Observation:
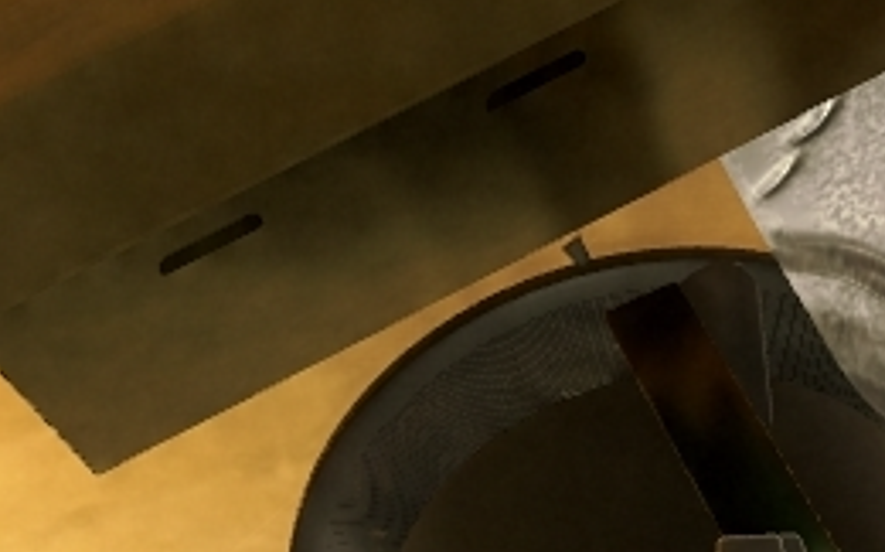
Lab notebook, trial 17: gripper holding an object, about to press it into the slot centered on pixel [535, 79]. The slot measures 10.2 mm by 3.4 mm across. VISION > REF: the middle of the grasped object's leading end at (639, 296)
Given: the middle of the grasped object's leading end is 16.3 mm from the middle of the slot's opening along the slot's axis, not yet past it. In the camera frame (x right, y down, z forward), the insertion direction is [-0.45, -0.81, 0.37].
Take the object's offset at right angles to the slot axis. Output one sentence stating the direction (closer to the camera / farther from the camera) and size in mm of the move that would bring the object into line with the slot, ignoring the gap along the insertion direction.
Move it 18.4 mm closer to the camera.

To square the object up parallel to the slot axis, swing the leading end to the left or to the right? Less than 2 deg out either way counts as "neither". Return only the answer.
neither

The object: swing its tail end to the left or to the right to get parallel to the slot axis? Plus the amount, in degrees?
0 deg

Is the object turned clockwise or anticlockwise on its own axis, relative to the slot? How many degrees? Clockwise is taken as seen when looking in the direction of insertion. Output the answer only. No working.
Clockwise, 6 deg

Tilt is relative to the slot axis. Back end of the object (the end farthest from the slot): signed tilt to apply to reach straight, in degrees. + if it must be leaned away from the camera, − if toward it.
4°

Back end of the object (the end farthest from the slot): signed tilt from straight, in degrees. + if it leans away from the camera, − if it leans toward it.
-4°
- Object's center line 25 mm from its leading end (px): (768, 513)
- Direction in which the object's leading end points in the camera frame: [-0.43, -0.79, 0.44]
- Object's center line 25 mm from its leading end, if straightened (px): (772, 517)
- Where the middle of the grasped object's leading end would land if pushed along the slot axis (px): (560, 163)
